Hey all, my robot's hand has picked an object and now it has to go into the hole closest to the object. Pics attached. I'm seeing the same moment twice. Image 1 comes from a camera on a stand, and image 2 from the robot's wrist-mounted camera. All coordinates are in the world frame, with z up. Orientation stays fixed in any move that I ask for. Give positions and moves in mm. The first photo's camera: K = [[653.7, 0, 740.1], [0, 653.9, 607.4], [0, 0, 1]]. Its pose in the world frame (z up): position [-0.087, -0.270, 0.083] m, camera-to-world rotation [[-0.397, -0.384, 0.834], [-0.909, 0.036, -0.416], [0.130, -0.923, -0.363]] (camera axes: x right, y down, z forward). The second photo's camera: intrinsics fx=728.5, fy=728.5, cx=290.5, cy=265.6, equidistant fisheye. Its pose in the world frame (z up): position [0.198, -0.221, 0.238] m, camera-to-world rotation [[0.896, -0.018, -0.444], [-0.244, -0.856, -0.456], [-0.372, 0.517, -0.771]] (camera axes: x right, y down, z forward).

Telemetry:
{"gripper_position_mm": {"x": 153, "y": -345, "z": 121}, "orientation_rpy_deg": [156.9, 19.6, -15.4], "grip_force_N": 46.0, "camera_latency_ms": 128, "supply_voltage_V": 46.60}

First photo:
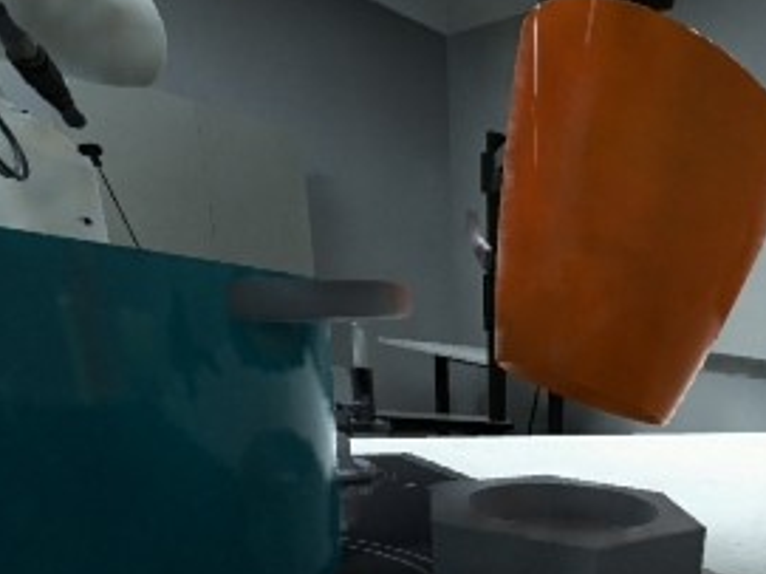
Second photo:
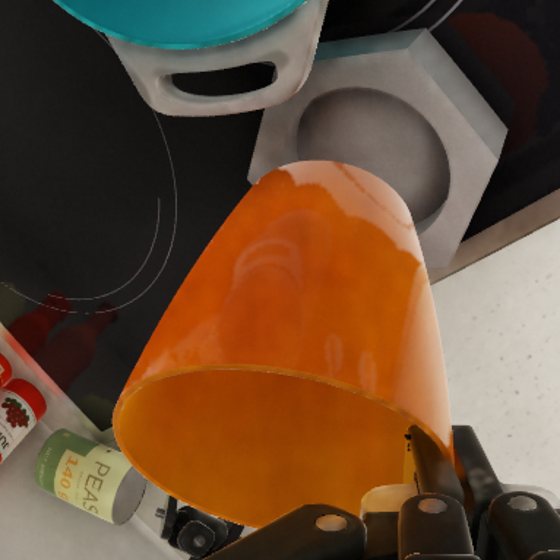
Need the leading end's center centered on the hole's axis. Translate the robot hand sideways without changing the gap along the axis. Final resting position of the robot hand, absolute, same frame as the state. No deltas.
{"x": 155, "y": -342, "z": 121}

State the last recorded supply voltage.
46.60 V
